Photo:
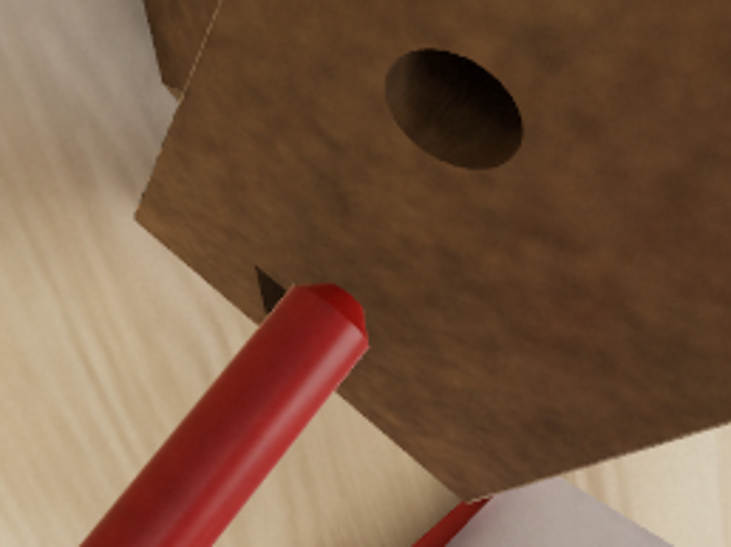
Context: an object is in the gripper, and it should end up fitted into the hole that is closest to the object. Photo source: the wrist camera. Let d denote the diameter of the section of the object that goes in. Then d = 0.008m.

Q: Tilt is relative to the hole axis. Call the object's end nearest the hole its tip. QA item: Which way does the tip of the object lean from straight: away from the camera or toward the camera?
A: The tip leans 16° toward the camera.
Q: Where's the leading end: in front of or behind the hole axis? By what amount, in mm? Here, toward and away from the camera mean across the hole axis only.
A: behind, 6.0 mm
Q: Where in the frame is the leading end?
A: (345, 297)
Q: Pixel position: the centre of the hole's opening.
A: (450, 111)
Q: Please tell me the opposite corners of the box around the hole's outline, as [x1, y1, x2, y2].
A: [384, 48, 523, 169]
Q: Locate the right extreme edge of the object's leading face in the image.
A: (377, 322)
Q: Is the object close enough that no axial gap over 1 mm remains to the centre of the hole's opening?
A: no
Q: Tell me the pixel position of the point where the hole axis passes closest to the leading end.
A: (341, 246)
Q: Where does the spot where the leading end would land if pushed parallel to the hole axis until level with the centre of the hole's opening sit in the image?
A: (448, 164)
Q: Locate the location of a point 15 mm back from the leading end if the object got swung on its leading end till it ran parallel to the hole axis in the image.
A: (240, 432)
